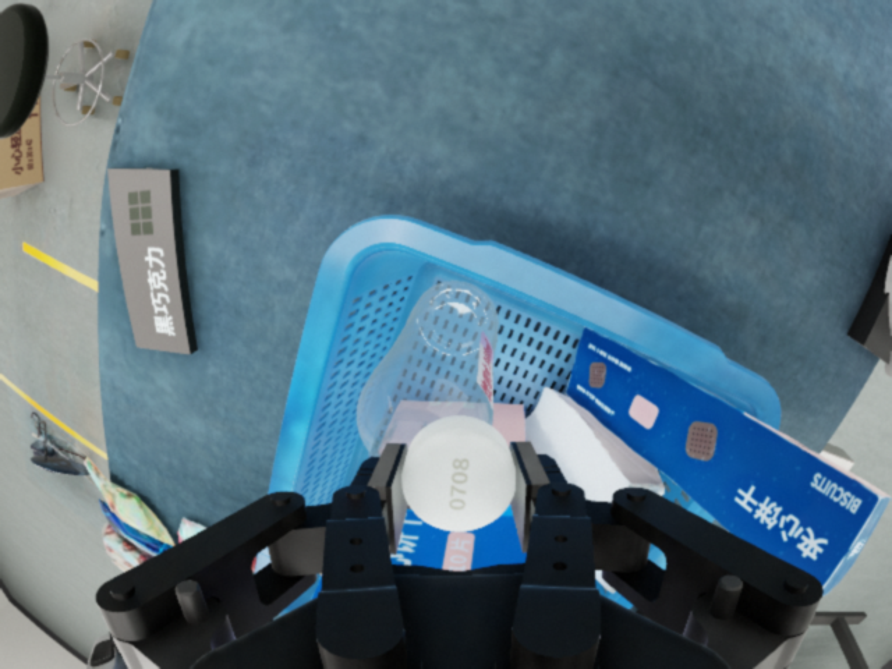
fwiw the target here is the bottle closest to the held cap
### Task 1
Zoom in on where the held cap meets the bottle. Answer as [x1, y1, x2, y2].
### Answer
[330, 280, 640, 590]
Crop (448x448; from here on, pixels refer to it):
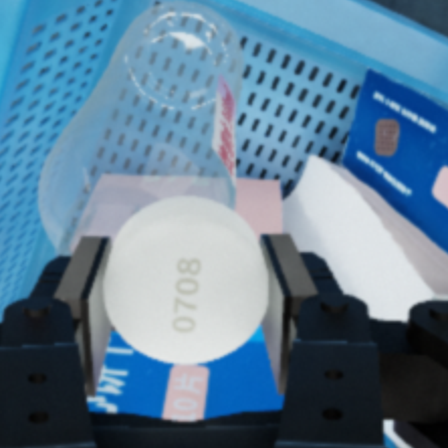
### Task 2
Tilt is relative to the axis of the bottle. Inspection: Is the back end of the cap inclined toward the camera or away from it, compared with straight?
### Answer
The back end is inclined 15° toward the camera.
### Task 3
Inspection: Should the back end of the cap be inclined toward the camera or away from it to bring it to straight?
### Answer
The back end should be inclined 15° away from the camera.
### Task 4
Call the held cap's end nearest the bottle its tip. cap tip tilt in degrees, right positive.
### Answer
-3
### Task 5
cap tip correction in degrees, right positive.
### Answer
3
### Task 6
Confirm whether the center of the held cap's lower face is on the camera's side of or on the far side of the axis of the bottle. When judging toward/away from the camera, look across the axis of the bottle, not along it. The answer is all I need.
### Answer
camera's side
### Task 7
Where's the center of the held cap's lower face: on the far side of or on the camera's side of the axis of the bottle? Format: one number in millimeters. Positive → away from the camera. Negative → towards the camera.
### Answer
-13
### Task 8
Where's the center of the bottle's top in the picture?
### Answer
(111, 276)
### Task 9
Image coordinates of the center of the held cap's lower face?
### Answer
(186, 266)
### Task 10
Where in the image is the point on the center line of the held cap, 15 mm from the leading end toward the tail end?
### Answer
(186, 293)
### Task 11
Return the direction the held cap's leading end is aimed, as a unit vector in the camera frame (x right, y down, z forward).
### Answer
[0.02, -0.12, 0.99]
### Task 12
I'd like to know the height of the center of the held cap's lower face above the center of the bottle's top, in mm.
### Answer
5 mm
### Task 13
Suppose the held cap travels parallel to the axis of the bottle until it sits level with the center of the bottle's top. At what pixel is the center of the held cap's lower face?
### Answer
(188, 254)
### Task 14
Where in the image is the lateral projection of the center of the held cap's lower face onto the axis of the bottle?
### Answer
(107, 288)
